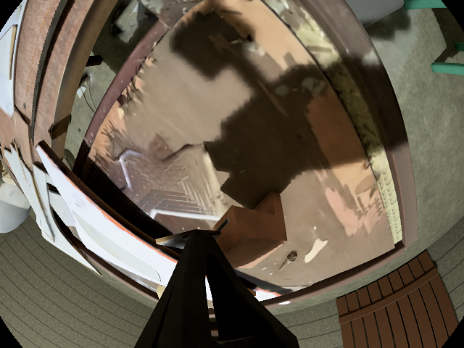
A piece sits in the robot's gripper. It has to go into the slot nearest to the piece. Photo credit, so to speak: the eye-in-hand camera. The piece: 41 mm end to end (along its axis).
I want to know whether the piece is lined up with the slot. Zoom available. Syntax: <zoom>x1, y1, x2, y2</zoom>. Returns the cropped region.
<zoom>130, 160, 270, 300</zoom>
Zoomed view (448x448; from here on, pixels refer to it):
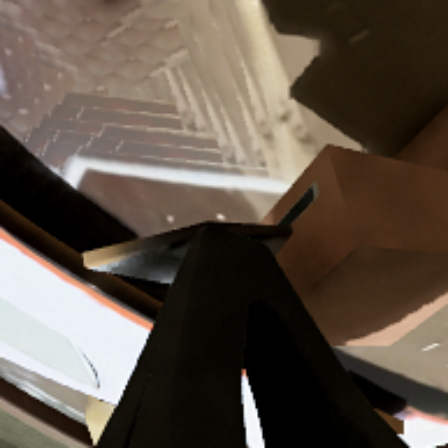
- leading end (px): (279, 252)
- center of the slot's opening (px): (282, 226)
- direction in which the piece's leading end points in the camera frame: [0.77, 0.13, 0.63]
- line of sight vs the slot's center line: 59°
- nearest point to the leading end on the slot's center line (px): (273, 225)
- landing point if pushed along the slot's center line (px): (288, 253)
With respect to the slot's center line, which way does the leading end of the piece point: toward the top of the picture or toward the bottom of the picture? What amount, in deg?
up, 10°
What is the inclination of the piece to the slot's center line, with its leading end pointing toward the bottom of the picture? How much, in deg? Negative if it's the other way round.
-10
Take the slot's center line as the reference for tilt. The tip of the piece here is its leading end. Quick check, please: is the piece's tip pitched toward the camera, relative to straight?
No
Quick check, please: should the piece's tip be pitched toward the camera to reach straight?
Yes
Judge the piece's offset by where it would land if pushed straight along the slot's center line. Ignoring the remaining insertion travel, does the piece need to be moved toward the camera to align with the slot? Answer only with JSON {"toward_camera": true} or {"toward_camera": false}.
{"toward_camera": false}
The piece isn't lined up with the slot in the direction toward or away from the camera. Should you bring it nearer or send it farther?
Farther
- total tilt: 11°
